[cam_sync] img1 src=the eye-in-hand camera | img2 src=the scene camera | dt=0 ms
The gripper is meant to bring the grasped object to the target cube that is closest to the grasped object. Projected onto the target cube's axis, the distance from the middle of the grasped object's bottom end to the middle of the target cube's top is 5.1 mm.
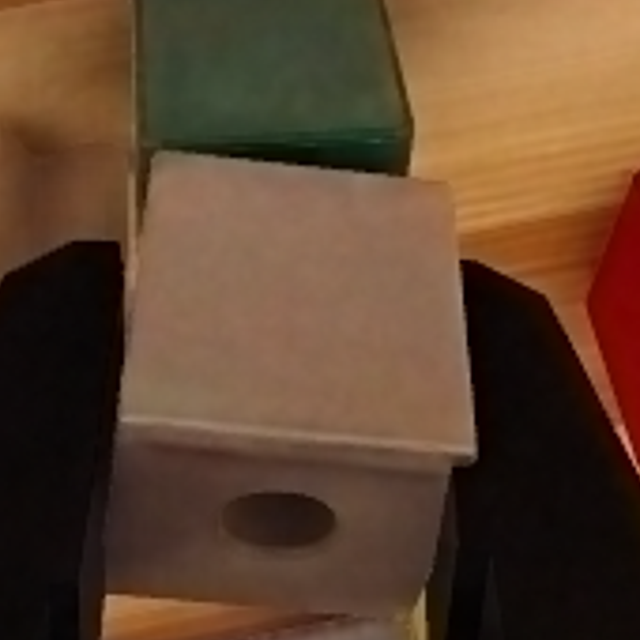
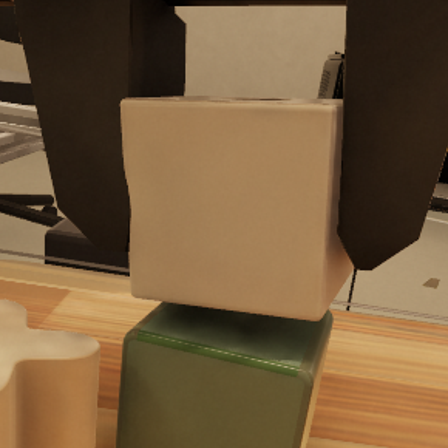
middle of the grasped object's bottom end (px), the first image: (284, 253)
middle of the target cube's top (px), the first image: (274, 233)
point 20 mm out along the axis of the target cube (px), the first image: (294, 403)
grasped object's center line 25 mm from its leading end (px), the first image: (277, 487)
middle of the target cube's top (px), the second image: (240, 317)
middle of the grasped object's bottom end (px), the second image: (251, 283)
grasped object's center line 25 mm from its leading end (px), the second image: (253, 127)
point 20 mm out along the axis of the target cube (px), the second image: (258, 198)
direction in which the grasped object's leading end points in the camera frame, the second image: [-0.02, 0.93, 0.36]
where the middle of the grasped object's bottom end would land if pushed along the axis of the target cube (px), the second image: (247, 311)
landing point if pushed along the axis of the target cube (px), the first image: (279, 213)
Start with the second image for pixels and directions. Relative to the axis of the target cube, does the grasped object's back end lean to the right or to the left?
left
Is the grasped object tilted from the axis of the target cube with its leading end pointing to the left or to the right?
right
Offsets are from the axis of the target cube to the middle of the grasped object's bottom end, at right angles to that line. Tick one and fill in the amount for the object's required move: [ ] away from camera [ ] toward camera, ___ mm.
Toward camera, 3 mm
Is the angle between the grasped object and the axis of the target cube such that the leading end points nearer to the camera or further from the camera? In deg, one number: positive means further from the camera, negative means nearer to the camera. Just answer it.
-1
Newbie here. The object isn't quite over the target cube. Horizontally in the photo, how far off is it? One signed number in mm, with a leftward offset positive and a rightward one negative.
-1 mm
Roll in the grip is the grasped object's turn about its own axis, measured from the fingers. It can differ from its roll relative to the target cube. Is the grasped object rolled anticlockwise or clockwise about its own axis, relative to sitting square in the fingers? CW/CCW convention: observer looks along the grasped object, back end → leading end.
clockwise
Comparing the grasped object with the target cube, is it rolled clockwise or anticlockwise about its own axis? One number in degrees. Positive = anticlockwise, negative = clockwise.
-6
